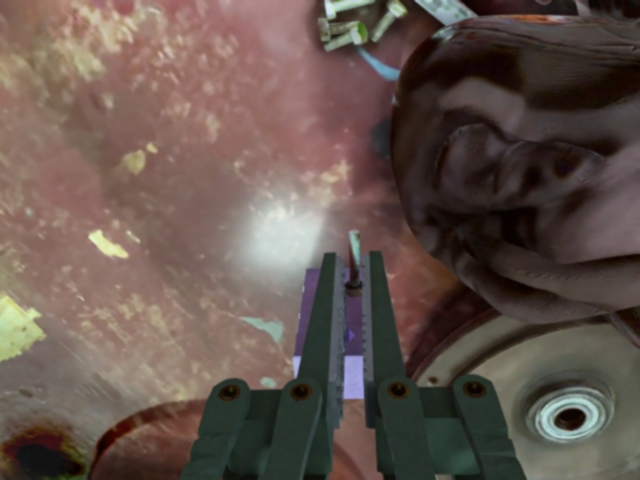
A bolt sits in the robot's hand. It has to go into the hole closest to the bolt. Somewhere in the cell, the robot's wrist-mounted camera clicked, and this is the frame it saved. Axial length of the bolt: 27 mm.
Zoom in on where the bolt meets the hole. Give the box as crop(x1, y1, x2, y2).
crop(260, 190, 430, 360)
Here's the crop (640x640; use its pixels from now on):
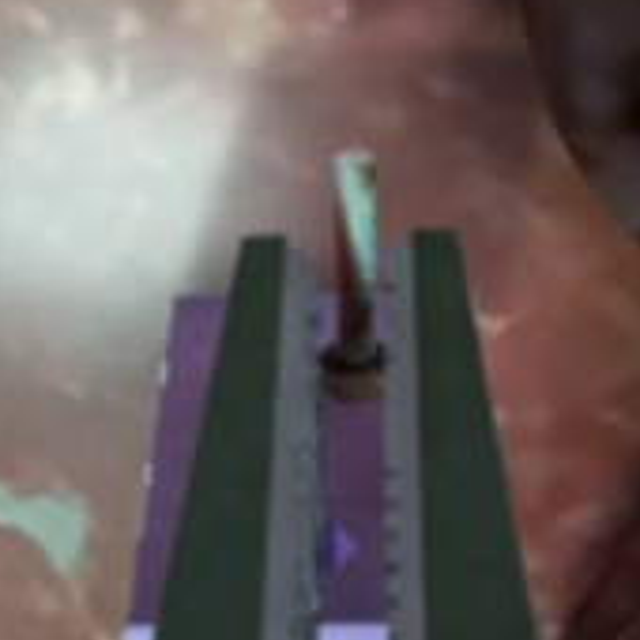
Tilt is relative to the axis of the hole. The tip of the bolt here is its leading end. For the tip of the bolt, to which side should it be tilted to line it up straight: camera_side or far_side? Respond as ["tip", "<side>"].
["tip", "far_side"]
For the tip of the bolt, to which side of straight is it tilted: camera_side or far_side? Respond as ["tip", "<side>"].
["tip", "camera_side"]
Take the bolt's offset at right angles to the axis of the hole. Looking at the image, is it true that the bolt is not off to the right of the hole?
No
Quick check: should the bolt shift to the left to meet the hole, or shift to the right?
It should shift to the left.
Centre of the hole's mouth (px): (311, 546)
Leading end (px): (356, 387)
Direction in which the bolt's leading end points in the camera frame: [0.06, 0.91, 0.40]
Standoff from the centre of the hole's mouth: 19.4 mm
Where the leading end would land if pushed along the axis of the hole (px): (361, 532)
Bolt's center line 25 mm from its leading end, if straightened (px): (349, 181)
